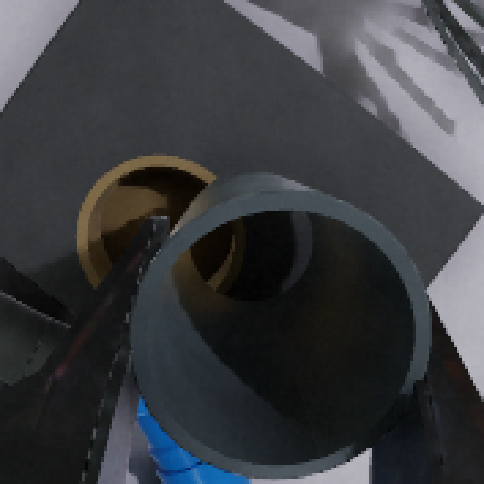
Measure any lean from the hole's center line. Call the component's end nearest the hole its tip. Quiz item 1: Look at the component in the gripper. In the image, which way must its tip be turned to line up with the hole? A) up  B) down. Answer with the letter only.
A
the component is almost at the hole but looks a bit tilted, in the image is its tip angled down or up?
its tip is angled down.
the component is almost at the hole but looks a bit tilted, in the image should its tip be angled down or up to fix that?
its tip should be angled up.
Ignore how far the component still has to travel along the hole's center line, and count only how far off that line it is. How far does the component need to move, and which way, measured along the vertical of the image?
1.4 mm toward the bottom
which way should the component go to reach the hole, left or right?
left
